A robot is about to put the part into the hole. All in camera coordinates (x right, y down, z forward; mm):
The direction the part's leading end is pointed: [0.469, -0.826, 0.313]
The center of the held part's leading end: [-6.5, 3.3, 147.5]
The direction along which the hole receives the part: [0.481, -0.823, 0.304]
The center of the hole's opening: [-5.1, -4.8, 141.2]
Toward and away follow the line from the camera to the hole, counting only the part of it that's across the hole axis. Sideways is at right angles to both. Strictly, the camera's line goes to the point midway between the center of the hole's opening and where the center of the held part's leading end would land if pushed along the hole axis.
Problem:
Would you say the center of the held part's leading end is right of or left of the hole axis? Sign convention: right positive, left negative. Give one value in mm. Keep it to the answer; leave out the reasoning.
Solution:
3
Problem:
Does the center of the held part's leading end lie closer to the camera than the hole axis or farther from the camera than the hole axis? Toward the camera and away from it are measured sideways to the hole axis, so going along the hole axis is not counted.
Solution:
farther
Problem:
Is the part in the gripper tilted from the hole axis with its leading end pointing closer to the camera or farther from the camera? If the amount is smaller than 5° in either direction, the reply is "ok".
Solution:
ok
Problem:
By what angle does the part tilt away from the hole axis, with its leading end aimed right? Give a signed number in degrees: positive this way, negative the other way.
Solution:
-1
